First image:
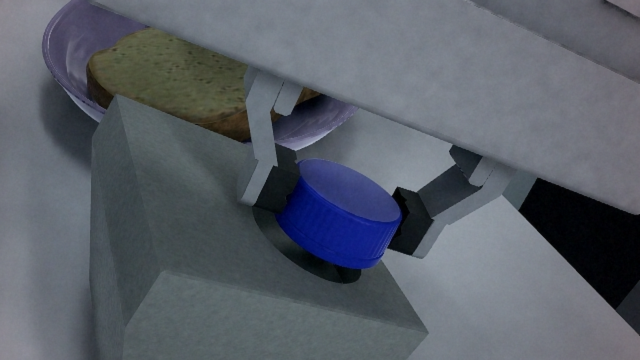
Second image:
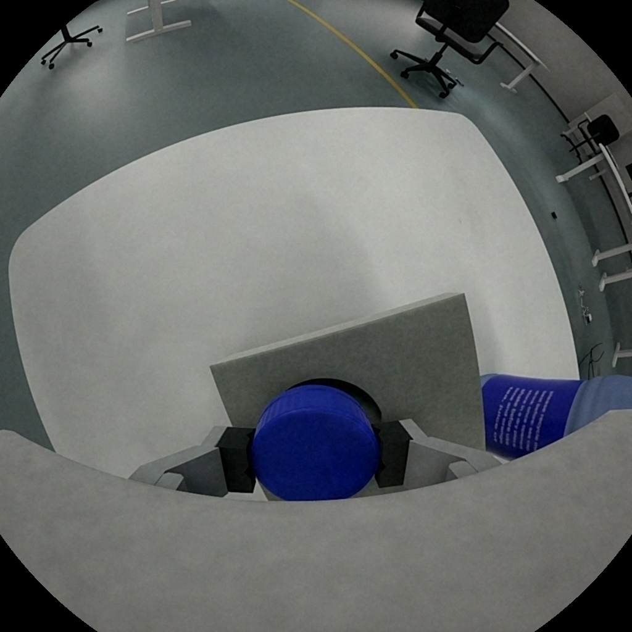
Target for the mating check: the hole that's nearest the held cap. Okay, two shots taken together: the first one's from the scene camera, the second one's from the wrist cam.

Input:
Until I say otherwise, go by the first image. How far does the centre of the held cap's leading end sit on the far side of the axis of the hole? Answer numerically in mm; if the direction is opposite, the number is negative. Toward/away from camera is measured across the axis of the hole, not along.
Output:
-0.1
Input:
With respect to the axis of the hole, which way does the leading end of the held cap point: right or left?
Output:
right
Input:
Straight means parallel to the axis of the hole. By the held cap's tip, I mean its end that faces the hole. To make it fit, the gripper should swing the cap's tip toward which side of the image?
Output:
Left
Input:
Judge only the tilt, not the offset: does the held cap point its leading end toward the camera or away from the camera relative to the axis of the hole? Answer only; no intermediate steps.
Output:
away
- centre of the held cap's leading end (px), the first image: (327, 231)
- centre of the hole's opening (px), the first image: (308, 237)
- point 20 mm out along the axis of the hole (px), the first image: (340, 193)
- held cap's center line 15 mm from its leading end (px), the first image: (347, 196)
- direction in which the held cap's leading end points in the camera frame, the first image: [-0.42, 0.82, 0.38]
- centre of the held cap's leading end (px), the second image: (313, 435)
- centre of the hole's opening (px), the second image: (325, 432)
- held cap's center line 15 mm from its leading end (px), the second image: (314, 459)
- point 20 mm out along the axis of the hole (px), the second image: (320, 462)
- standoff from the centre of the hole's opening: 6.2 mm
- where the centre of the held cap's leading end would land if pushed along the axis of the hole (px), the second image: (315, 427)
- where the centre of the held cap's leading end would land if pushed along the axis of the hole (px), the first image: (317, 245)
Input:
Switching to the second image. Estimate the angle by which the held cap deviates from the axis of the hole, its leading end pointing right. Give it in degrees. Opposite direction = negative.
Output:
-8
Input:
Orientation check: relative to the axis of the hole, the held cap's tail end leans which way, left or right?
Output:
right
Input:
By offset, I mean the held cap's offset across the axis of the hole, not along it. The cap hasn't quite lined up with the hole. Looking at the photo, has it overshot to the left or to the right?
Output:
It has overshot to the left.
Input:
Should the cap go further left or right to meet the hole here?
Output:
right
